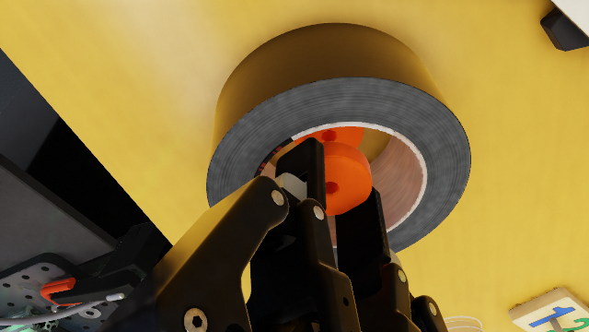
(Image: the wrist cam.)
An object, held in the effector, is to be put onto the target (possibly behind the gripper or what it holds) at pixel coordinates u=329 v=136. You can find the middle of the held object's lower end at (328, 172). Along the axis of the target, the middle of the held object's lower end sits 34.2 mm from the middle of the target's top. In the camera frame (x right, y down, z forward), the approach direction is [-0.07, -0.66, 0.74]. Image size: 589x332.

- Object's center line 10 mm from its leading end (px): (329, 188)
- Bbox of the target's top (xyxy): [294, 106, 363, 162]
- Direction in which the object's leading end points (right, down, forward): [0.02, -0.67, 0.74]
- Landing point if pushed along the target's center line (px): (319, 126)

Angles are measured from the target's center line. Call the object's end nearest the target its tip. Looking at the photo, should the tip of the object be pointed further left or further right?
It should be pointed further left.

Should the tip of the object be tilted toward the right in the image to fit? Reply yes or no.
no

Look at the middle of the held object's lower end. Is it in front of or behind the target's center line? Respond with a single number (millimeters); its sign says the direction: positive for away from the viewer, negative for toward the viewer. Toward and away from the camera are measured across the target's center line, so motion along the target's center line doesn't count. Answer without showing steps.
-7.5

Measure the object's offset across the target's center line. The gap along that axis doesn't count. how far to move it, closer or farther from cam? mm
farther, 7.5 mm
